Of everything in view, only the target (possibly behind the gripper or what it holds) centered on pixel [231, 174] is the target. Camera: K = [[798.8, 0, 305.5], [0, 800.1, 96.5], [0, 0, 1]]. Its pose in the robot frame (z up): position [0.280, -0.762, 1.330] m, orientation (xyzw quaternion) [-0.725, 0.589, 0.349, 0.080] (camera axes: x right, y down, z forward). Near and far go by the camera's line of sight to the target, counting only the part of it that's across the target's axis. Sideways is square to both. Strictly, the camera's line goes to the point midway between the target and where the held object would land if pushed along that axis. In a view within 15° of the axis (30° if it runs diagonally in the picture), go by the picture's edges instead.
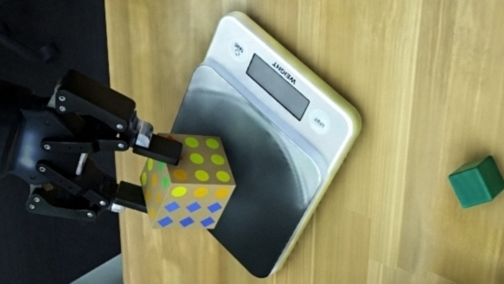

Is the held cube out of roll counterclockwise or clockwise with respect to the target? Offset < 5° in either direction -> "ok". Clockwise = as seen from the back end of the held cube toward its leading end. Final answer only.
ok
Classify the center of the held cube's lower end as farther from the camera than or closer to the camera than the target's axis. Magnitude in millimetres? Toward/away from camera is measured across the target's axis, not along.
1.4 mm farther
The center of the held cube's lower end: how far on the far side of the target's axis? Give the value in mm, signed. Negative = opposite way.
1.4
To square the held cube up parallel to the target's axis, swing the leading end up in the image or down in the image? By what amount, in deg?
28° up
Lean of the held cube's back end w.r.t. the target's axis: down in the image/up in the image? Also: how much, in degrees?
28° up
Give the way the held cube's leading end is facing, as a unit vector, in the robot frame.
[-0.22, -0.46, -0.86]
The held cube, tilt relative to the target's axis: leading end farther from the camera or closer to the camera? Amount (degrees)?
13° closer
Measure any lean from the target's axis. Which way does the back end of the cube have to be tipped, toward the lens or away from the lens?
Toward the lens
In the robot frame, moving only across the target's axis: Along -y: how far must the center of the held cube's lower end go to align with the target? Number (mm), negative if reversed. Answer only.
1.0
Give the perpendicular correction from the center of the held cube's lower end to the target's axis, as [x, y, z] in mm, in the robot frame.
[1.0, -1.0, 0.0]
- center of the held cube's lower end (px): (217, 182)
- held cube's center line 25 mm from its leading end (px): (189, 181)
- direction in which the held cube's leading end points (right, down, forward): [0.87, 0.08, 0.49]
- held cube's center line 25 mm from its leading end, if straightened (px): (196, 193)
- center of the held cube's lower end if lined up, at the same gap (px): (218, 181)
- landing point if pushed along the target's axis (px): (230, 175)
